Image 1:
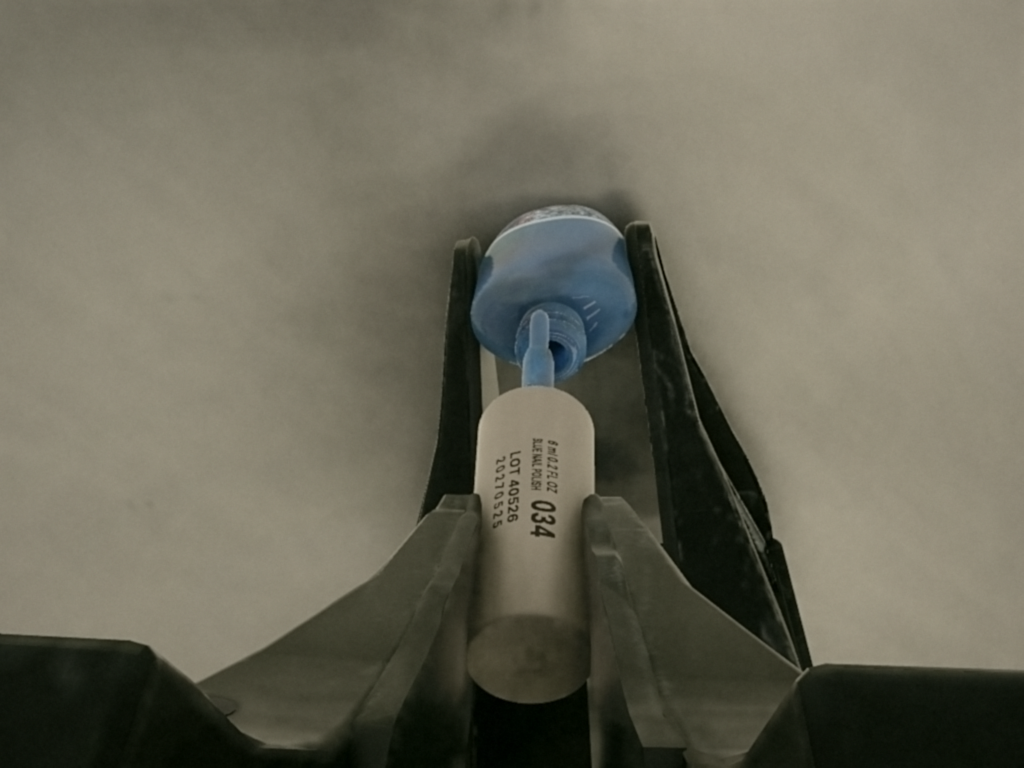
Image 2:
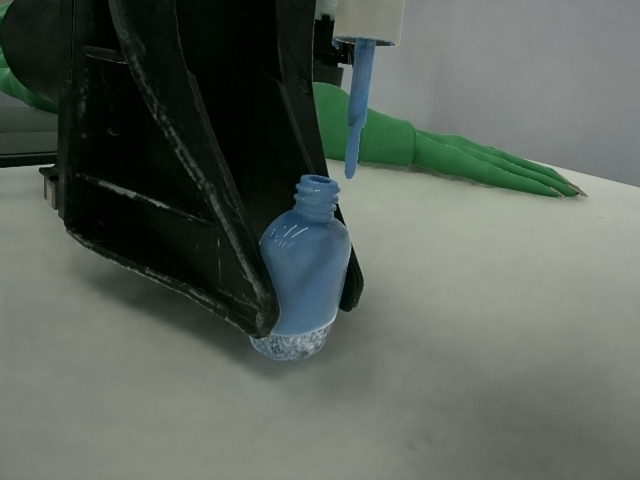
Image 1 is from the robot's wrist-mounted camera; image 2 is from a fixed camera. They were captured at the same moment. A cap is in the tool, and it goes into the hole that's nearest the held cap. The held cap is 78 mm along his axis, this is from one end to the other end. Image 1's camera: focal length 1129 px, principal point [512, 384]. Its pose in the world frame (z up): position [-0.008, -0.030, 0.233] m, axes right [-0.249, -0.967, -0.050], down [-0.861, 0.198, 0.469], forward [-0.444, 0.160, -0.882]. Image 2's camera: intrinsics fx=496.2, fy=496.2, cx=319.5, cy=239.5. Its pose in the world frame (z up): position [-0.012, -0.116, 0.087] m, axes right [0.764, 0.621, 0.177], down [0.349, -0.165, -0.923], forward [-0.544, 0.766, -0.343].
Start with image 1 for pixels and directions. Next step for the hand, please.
Tilt the cap's back end 5.8° closer to the camera, pivoting on its leading end. Move the cap 2.2 mm right and 9.8 mm farther from the camera. Then guide it straight in.
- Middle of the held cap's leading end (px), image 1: [539, 313]
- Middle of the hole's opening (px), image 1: [549, 357]
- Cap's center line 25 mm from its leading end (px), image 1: [537, 396]
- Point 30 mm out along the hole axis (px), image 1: [545, 445]
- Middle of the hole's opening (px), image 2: [319, 179]
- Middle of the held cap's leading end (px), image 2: [349, 178]
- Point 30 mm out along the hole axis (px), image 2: [340, 68]
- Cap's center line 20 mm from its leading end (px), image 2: [358, 101]
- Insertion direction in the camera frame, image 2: [-0.18, 0.92, 0.34]
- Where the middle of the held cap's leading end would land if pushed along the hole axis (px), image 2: [346, 190]
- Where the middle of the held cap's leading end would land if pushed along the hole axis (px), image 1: [540, 305]

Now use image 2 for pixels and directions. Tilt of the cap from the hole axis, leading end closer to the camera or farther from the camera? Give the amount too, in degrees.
4.0° closer

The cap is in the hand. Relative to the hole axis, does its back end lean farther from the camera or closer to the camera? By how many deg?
4.0° farther
